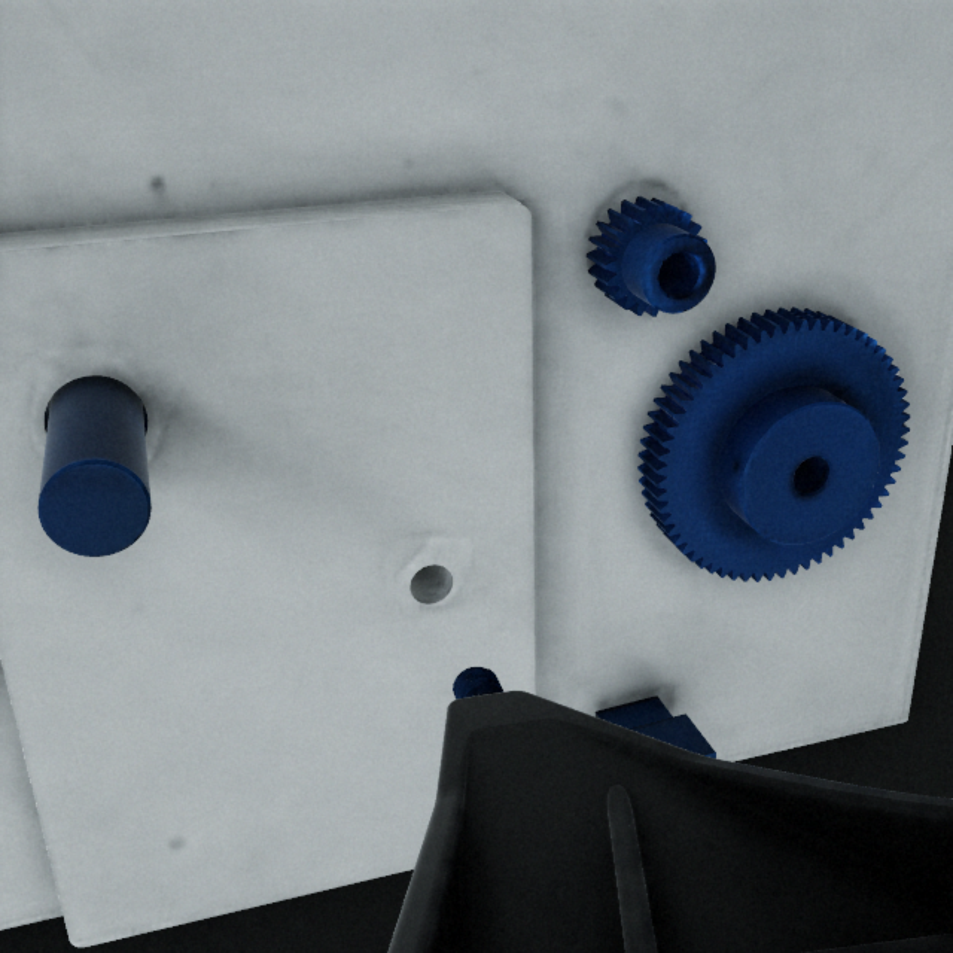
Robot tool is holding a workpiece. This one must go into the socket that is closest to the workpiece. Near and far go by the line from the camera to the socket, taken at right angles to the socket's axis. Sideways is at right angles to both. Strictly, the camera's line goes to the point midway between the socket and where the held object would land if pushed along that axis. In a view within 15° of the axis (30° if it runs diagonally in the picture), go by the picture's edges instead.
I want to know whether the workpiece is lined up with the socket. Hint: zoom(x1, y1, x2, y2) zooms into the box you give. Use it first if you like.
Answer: zoom(340, 530, 610, 800)
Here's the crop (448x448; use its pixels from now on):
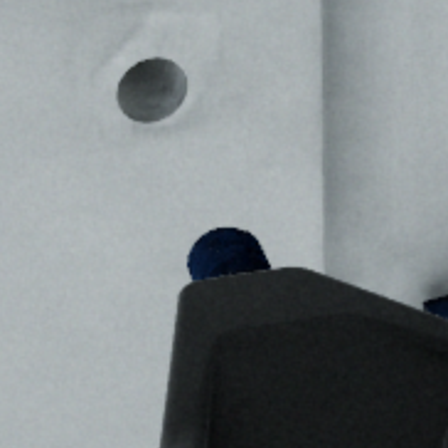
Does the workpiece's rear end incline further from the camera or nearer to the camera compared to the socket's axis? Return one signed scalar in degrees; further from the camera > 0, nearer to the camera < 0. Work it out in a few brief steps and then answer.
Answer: Leading end at [225, 259]
10 mm back along its center line: [244, 305]
If it were straight, that would be at [253, 314]
The difference has a component of 11.6 px nearer to the camera
At about 7.8 px/mm, that's 11.6 / 7.8 = 1.5 mm
Its rear end leans asin(1.5 / 10) = 9° that way, so its leading end points further from the camera
Answer: -9
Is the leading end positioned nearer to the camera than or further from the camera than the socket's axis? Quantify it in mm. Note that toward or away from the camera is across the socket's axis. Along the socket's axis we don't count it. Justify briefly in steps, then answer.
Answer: Leading end at [225, 259], socket at [152, 90]
Gap along the axis ≈ 38.7 mm
Pushed straight in, it lands at [135, 83]
Its miss has a component of 14.5 px nearer to the camera
Scale that way ≈ 6.86 px/mm
Offset = 14.5 / 6.86 = 2.1 mm
Answer: Nearer, 2.1 mm
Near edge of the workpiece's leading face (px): [209, 228]
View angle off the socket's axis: 33 deg
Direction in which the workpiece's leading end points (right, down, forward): [-0.20, -0.29, 0.94]
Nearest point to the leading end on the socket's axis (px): [244, 267]
